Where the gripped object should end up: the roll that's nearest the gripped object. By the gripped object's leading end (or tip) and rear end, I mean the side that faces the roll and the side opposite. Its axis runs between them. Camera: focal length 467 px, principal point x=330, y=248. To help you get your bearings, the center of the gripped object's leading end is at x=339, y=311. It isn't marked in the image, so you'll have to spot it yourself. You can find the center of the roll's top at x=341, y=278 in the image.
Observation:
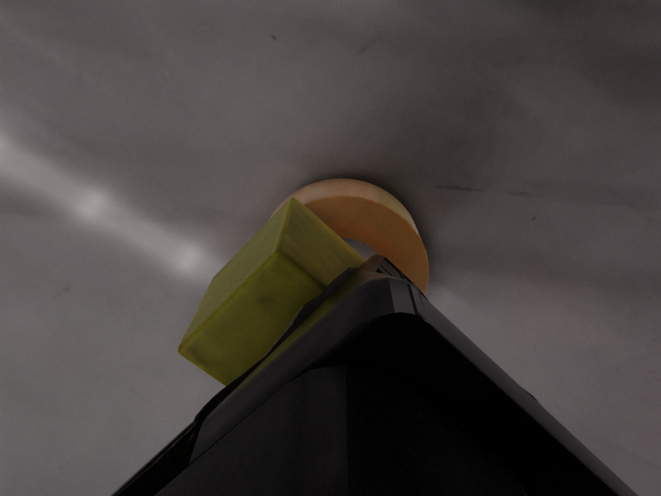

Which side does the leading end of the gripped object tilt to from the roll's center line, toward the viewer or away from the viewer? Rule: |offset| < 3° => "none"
none
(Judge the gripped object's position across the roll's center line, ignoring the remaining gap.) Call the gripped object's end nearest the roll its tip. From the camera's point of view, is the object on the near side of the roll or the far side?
The near side.
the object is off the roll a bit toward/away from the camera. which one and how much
toward, 3 mm
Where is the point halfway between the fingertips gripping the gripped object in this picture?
x=343, y=324
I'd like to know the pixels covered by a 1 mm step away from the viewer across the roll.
3.0
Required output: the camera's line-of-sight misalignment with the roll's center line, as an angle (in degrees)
30°
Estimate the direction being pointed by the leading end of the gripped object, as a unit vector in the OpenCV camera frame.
[0.01, -0.42, 0.91]
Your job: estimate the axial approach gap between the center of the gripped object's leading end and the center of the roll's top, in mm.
21 mm
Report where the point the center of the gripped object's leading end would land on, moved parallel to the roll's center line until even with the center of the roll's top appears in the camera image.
x=338, y=270
